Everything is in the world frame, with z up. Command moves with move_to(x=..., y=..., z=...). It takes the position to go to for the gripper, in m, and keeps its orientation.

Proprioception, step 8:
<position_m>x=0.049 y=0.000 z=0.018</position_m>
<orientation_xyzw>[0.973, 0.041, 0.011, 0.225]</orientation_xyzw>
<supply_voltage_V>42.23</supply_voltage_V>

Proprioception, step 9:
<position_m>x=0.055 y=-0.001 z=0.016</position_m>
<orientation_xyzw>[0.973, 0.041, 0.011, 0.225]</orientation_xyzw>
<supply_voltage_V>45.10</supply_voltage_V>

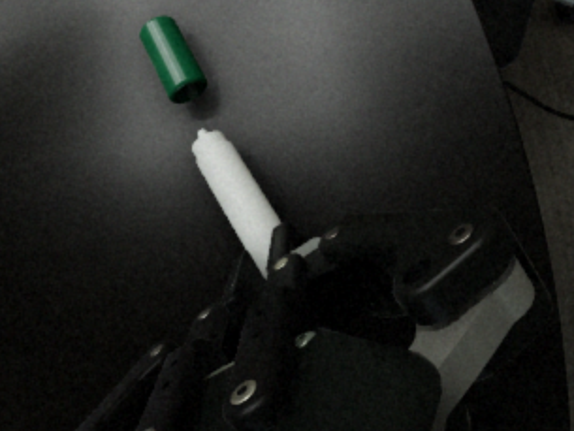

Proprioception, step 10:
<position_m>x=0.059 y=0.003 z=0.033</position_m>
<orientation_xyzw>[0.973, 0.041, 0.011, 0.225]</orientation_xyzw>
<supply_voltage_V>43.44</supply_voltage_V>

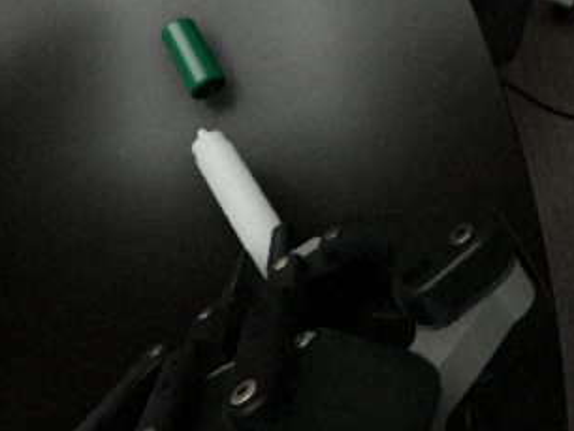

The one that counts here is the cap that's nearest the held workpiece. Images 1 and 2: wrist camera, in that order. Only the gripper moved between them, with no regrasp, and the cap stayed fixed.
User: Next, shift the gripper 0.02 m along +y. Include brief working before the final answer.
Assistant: Now at x=0.059 y=0.003 z=0.033
Move by x=0.000 y=0.020 z=0.000
x: 0.059 + 0.000 = 0.059
y: 0.003 + 0.020 = 0.023
z: 0.033 + 0.000 = 0.033
=> move_to(x=0.059, y=0.023, z=0.033)
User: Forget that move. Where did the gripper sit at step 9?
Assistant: x=0.055 y=-0.001 z=0.016
